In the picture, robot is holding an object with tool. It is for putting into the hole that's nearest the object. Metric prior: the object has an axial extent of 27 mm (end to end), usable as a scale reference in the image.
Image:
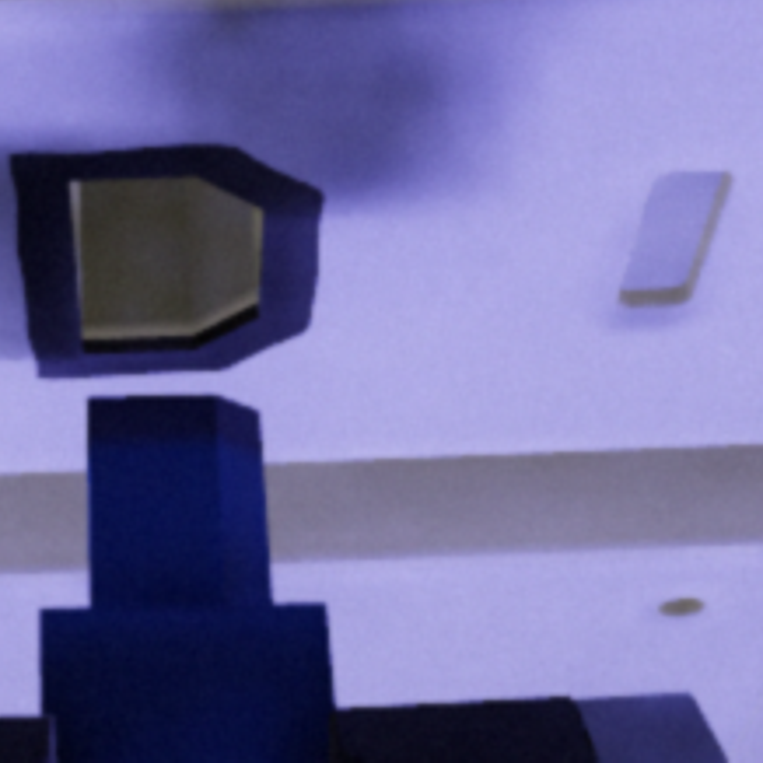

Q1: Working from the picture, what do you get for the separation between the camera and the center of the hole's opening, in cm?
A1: 11.6 cm
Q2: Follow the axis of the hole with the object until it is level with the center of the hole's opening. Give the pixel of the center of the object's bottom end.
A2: (168, 267)
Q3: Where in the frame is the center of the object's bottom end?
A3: (176, 462)
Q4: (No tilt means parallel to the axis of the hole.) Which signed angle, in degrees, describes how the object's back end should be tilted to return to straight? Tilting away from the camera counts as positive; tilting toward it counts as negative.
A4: -3°
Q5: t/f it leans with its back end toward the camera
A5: false
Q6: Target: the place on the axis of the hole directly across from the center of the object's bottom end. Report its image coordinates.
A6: (176, 464)
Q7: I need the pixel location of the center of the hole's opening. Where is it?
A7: (168, 269)
